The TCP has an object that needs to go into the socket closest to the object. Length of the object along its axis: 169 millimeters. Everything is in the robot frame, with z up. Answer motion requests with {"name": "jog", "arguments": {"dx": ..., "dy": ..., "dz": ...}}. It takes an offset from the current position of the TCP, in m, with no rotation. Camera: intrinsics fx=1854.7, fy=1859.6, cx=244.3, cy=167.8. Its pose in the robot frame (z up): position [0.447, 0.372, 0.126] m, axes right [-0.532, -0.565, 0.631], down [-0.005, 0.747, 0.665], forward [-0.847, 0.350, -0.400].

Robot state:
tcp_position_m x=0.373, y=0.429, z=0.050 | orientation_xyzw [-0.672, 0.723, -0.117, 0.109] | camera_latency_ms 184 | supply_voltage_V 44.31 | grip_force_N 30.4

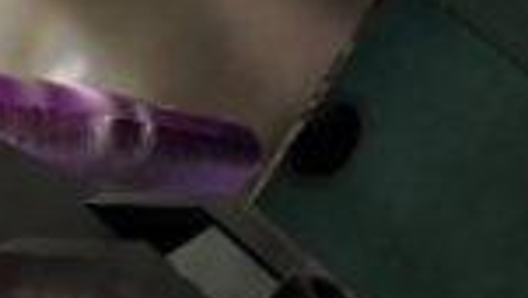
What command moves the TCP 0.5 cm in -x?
{"name": "jog", "arguments": {"dx": -0.005, "dy": 0.000, "dz": 0.000}}
